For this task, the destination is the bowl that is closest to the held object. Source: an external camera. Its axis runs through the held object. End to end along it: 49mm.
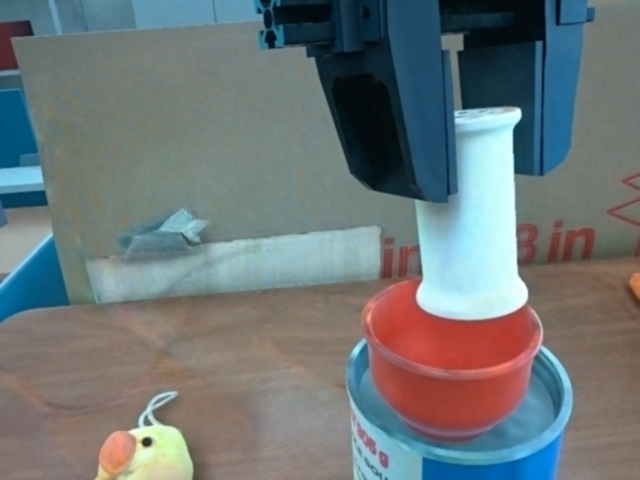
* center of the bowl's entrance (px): [448, 317]
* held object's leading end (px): [470, 296]
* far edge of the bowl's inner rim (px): [452, 279]
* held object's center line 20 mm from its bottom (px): [465, 227]
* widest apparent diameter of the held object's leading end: 111 px
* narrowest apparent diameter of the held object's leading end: 44 px
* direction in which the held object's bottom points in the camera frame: [0.15, 0.95, 0.28]
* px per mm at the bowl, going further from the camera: 2.1
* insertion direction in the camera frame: [0.06, 0.90, 0.42]
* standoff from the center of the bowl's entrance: 3.0 mm
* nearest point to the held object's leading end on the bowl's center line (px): [449, 308]
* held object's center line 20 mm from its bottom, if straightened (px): [475, 230]
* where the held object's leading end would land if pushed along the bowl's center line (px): [470, 306]
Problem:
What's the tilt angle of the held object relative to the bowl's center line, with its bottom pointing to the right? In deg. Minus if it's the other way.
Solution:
7
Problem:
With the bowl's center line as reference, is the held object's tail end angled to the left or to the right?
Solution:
left
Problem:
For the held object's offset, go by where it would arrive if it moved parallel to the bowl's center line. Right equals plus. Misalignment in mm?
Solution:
5.4 mm
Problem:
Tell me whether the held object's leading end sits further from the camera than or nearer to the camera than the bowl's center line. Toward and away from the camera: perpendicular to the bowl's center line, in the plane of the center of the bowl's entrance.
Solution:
further
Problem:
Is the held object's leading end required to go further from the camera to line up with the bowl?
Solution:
no
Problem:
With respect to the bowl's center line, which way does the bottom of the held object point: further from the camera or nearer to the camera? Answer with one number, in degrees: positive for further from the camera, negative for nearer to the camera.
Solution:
-7
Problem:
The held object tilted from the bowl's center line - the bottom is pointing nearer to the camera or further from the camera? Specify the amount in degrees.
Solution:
7° nearer
